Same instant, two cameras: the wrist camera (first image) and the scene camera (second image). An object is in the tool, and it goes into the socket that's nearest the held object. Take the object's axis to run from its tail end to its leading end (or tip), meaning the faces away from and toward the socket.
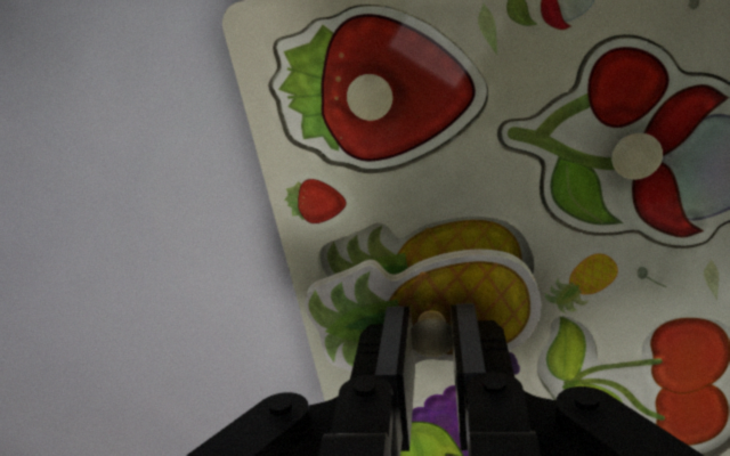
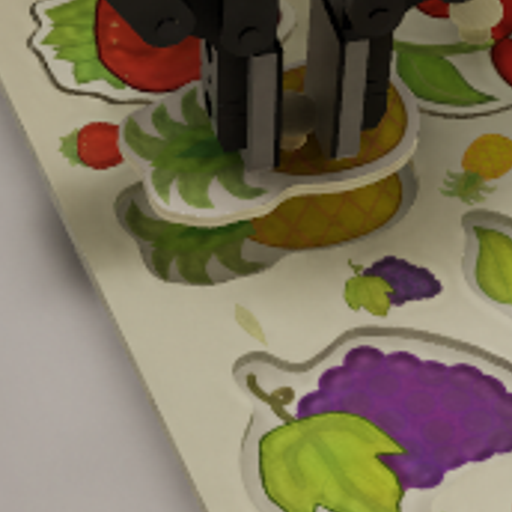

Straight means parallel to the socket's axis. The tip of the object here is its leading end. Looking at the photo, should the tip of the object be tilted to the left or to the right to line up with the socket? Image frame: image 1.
To the right.

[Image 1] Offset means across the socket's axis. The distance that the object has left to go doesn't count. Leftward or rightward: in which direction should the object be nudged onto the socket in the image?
Leftward

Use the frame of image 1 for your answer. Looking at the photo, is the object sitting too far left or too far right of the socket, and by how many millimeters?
Too far right, 0.8 mm

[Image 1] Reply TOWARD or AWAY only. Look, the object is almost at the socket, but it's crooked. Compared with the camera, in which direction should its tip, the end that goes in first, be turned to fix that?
AWAY
